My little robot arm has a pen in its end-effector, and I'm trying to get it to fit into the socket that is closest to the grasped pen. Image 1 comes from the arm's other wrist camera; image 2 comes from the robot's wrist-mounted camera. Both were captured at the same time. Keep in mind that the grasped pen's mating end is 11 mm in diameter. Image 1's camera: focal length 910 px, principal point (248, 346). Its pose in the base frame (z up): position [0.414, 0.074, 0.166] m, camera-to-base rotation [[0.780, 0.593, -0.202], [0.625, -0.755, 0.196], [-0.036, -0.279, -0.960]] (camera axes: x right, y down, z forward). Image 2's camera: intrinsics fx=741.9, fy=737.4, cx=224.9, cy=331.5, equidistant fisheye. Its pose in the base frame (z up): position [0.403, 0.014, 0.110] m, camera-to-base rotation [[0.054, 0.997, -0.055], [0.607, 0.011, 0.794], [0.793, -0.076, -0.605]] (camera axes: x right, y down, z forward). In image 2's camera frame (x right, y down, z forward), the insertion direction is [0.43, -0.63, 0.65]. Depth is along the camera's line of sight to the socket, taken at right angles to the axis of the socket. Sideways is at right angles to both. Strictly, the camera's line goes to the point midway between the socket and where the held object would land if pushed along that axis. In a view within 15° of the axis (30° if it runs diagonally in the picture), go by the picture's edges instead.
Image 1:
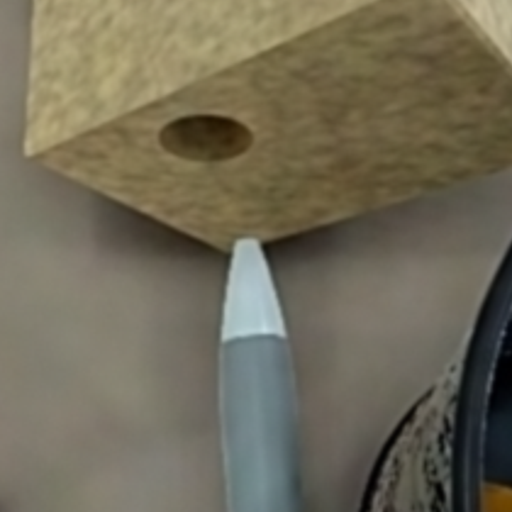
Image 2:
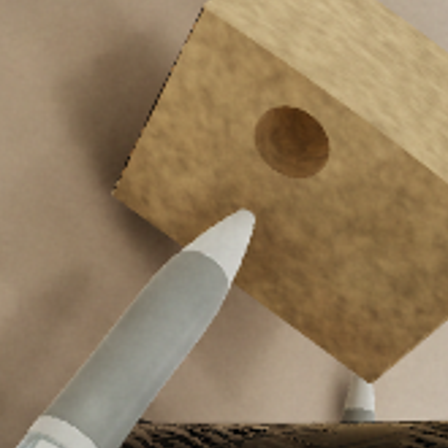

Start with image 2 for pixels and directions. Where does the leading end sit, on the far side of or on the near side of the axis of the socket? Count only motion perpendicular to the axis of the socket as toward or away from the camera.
Far side
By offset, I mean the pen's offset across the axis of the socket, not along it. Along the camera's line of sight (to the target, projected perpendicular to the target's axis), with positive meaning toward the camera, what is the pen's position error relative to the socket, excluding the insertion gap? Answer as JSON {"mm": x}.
{"mm": -7.5}
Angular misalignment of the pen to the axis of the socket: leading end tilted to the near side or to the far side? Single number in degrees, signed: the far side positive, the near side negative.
-4.6
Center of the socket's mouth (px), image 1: (205, 139)
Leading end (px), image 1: (246, 241)
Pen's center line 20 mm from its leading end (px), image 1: (255, 372)
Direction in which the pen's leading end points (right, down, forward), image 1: [-0.06, -0.97, 0.22]
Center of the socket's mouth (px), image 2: (291, 143)
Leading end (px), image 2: (246, 216)
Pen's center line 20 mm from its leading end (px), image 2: (186, 292)
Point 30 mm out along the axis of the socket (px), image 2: (214, 233)
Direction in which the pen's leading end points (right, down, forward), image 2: [0.46, -0.67, 0.59]
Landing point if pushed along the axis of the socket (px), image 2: (279, 176)
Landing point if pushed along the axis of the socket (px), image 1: (245, 155)
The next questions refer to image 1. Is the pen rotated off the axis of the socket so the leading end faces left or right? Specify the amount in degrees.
Left, 3.0°
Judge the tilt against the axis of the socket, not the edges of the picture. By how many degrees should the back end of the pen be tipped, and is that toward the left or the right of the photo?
3.0°, toward the left.
